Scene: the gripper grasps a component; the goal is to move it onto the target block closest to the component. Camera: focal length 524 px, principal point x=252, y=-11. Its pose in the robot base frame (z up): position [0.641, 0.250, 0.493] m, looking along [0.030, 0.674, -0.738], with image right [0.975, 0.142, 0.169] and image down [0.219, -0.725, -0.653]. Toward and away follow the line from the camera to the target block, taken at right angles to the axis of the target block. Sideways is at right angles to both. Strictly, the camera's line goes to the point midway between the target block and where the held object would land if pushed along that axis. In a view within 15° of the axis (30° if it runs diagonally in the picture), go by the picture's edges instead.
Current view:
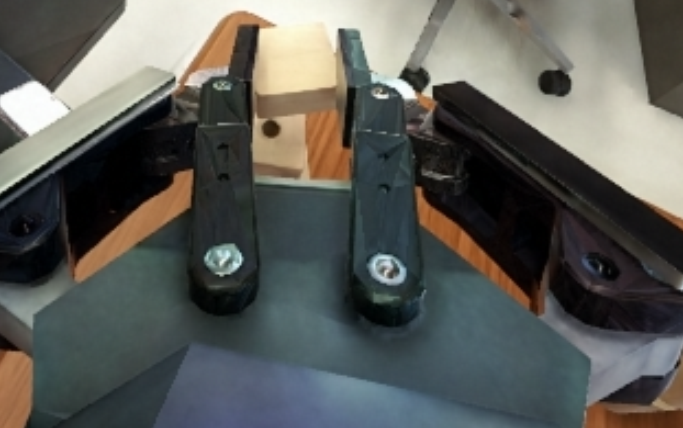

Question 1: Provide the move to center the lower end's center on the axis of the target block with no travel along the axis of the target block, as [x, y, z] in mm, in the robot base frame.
[-0.1, -1.5, 0.0]
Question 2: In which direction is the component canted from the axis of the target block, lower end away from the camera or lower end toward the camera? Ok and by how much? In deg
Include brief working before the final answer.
Lower end at x=290, y=81
10 mm back along its center line: x=291, y=64
If it were straight, that would be at x=296, y=66
The difference has a component of 0.0 px away from the camera
At about 2.32 px/mm, that's 0.0 / 2.32 = 0.0 mm
Its tail end leans asin(0.0 / 10) = 0° that way
So: 0 deg
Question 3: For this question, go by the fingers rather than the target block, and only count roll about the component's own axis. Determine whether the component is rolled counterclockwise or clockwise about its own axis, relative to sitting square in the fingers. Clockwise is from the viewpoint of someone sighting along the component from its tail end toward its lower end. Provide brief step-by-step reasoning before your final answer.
Across its lower end, its midline runs from x=250, y=86 to x=330, y=76
Square in the fingers, that would run from x=249, y=79 to x=331, y=83
So it's rolled about 12° counterclockwise
So: Counterclockwise
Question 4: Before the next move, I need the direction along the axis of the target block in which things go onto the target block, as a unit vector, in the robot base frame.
[0.00, 0.00, -1.00]
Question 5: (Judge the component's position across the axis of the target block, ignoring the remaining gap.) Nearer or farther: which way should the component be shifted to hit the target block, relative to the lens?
Nearer
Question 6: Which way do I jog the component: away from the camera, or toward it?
toward
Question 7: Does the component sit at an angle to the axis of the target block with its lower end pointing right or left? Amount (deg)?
11 deg right
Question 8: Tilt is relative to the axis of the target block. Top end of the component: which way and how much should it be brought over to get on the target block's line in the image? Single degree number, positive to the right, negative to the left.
11°
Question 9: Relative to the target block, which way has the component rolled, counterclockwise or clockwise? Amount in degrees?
12 deg counterclockwise
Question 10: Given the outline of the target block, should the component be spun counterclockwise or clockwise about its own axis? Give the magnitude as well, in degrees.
12 deg clockwise
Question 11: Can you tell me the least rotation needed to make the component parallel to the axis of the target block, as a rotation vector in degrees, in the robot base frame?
[3, 11, 0]
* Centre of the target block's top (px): x=271, y=128
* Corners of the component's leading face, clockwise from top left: x=244, y=54, x=321, y=45, x=341, y=109, x=255, y=121
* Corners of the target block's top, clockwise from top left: x=239, y=90, x=306, y=101, x=305, y=170, x=231, y=158
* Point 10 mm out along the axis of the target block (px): x=276, y=117
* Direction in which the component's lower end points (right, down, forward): [0.02, 0.72, 0.70]
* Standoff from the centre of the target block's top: 34.8 mm
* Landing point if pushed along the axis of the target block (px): x=271, y=125
